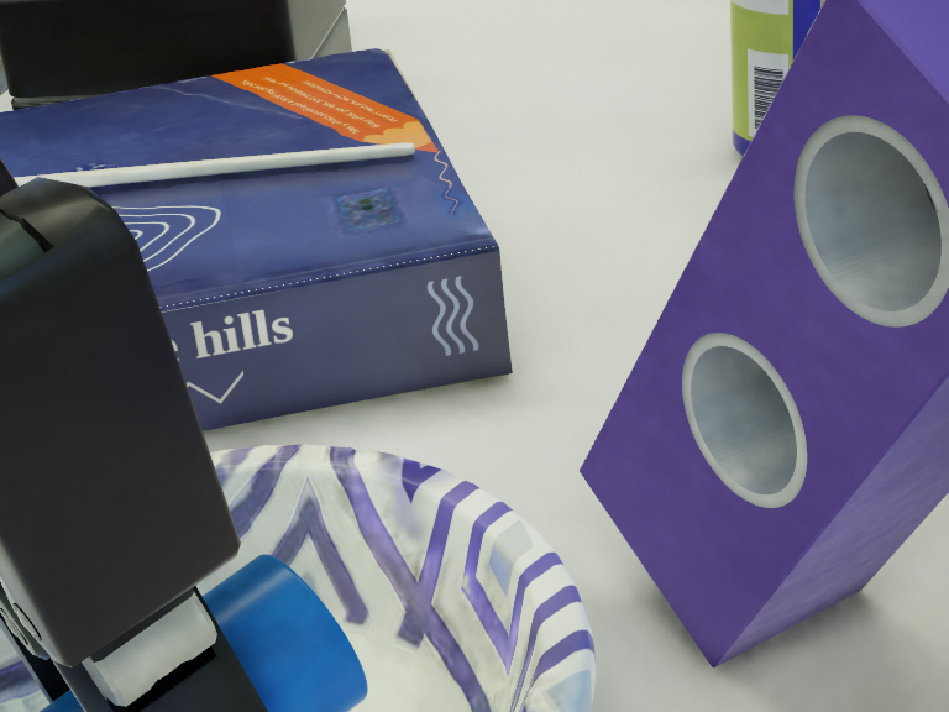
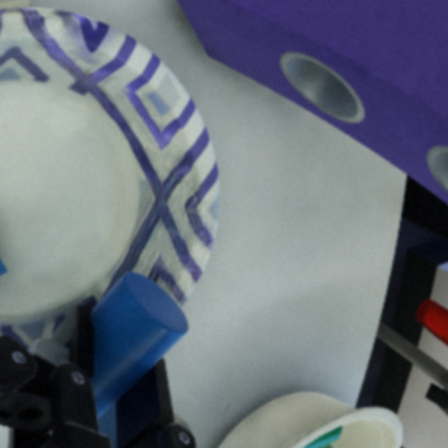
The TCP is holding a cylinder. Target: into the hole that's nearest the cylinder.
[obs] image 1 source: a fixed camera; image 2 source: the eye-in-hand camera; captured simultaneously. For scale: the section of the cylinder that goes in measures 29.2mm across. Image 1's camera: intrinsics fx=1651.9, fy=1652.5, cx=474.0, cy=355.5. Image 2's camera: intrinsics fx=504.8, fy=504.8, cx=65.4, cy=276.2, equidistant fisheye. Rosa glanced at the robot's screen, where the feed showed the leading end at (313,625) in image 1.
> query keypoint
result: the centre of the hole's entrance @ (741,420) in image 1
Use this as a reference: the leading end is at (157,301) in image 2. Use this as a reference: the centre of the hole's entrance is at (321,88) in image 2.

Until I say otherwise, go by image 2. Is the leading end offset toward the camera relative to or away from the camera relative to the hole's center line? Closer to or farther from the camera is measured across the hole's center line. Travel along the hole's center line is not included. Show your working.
Image 2: leading end at (157,301), hole at (321,88)
Image 1: leading end at (313,625), hole at (741,420)
Let g be the gap along the axis, d the offset away from image 2's camera, and s the offset to the right in image 2
s ≈ -0.1 mm
In image 2 it looks 86.1 mm out along the axis: 0.92 g + 0.4 d = 86.1
In image 1 it looks 2.0 mm across the axis (down is positive): 1.0 d + 0.02 s = 2.0
Solving: g = 92.7 mm, d = 2.0 mm
Answer: away
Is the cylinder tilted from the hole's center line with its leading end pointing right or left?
right
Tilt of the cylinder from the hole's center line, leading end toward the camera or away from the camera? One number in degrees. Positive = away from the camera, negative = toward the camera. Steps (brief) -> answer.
If it were straight, the cylinder would be seen about 97° from end-on
It's seen about 110° from end-on
Its back end leans 110 - 97 = 13° away from the camera, so its leading end points toward the camera
Answer: -13
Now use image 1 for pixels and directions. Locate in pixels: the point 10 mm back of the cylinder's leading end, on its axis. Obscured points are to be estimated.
(264,662)
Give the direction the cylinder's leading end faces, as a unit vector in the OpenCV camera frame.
[0.75, -0.53, 0.40]
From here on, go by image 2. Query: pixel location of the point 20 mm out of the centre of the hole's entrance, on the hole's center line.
(290,131)
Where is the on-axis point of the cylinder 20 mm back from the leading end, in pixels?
(120,340)
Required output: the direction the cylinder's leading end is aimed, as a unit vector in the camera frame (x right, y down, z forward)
[0.58, -0.70, -0.41]
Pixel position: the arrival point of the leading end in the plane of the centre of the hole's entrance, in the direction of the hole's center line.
(320,89)
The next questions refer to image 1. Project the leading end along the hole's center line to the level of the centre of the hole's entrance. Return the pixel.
(745,430)
